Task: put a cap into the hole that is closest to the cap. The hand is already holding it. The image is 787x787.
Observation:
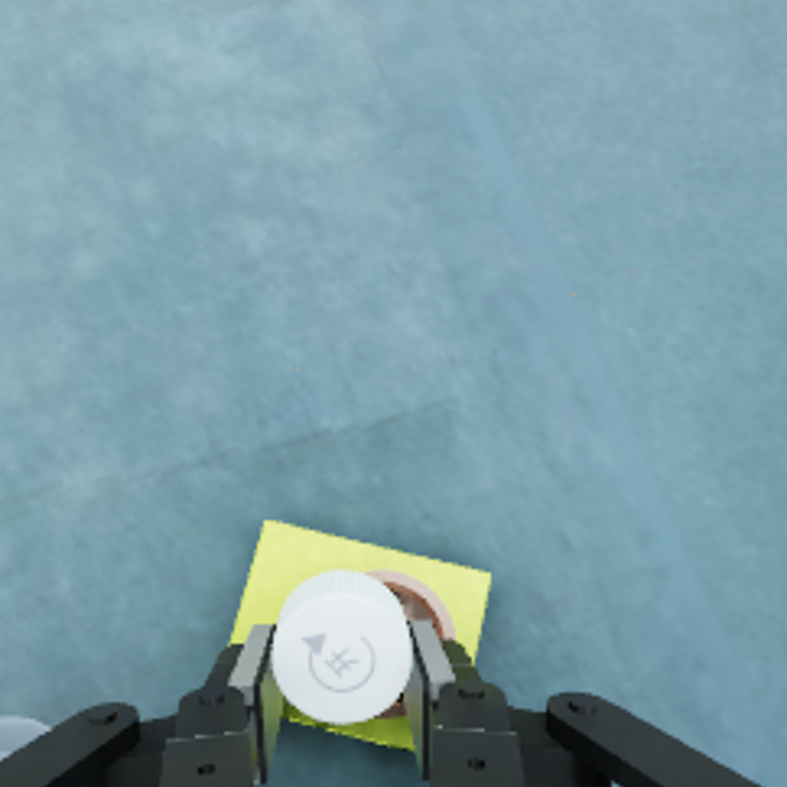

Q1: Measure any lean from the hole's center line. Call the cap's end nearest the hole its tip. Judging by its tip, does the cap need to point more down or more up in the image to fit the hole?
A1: down

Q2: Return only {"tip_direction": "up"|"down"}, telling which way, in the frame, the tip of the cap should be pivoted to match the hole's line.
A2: {"tip_direction": "down"}

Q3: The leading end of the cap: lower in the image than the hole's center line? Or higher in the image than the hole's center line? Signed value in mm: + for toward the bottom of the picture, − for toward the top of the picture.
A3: -1.7

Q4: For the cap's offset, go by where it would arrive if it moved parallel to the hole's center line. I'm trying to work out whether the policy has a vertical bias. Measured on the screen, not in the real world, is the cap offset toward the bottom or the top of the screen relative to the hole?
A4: Top

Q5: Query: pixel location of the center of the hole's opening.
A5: (382, 642)

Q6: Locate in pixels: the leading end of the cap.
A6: (342, 631)

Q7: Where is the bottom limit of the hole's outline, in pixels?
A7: (383, 705)

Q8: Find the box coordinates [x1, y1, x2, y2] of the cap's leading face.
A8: [278, 569, 406, 690]

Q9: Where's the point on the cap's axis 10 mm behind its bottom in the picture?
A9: (342, 646)

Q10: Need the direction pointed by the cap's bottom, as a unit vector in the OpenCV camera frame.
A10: [0.01, -0.22, 0.97]

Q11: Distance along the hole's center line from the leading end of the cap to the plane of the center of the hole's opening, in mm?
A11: Unclear from nearly end-on: probably 3 to 20 mm. A look from the side would help.

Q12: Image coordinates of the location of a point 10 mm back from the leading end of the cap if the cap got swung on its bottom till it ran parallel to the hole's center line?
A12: (342, 627)

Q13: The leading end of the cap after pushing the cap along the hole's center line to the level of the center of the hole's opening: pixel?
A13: (342, 635)

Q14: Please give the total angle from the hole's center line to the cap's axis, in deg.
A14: 26
